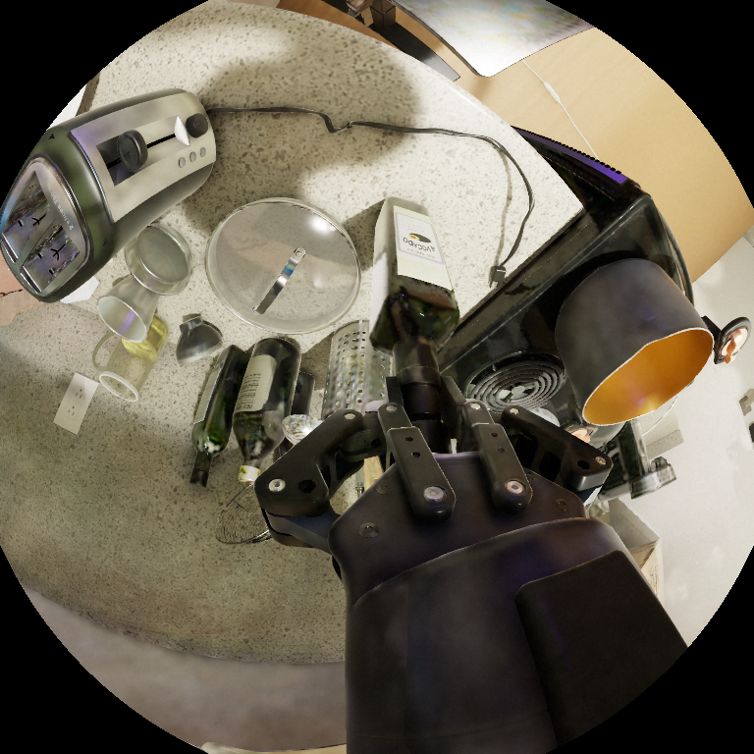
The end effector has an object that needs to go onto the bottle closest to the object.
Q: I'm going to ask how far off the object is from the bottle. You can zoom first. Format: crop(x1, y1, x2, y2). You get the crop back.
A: crop(360, 390, 460, 490)
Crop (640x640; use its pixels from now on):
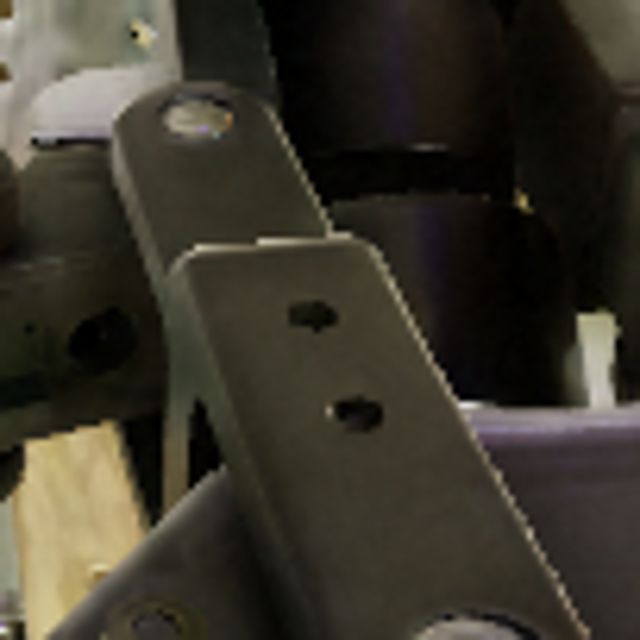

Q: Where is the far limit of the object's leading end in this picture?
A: (398, 335)

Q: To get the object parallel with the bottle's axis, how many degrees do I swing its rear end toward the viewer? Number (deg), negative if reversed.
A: -1

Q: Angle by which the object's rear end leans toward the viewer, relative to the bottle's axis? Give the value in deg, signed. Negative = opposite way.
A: 1

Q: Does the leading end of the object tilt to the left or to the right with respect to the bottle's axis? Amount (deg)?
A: 3 deg left

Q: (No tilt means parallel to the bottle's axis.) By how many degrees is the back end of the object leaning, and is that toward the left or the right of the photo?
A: 3°, toward the right.

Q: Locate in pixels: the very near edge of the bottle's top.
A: (378, 147)

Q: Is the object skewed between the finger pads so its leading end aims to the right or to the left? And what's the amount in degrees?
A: Unclear from this view: probably between 60 deg left and 22 deg right. I'd look again from closer, or from another side.

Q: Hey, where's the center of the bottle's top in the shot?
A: (383, 211)

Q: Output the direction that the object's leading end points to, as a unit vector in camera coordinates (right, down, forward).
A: [-0.02, -0.80, 0.60]

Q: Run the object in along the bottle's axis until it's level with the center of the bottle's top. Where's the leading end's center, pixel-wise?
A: (391, 210)

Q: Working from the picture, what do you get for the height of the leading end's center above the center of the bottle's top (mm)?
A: 5.7

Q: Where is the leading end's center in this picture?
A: (394, 268)

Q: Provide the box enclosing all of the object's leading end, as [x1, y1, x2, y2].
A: [225, 187, 563, 337]
